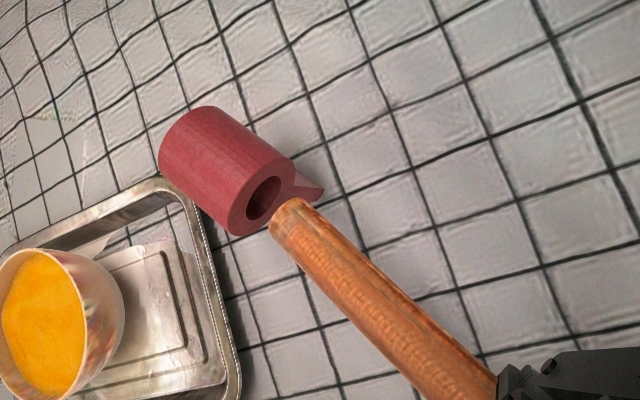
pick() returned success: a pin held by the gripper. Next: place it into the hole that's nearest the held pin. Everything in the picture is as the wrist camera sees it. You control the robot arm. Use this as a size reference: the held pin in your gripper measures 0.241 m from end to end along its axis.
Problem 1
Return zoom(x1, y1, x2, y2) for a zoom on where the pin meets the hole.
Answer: zoom(210, 170, 440, 400)
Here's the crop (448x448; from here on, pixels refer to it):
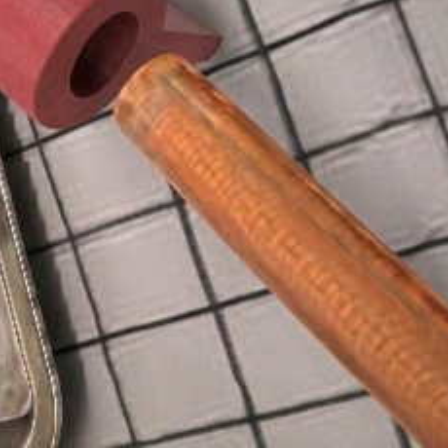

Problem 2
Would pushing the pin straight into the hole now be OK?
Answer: Not yet. Tilt the pin's rear end 5 degrees toward the top of the picture and 5 degrees further from the camera, pivoting on its leading end. Then slide it straight in.

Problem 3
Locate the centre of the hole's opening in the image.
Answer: (104, 55)

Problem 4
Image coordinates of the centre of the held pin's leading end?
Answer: (147, 89)

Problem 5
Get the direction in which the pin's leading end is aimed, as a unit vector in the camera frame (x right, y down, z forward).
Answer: [-0.67, -0.60, 0.44]

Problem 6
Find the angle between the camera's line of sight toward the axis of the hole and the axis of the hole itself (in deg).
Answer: 64

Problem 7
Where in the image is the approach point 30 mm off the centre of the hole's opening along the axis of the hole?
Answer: (188, 121)

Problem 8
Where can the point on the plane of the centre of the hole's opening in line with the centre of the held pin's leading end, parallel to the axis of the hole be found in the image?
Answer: (104, 56)
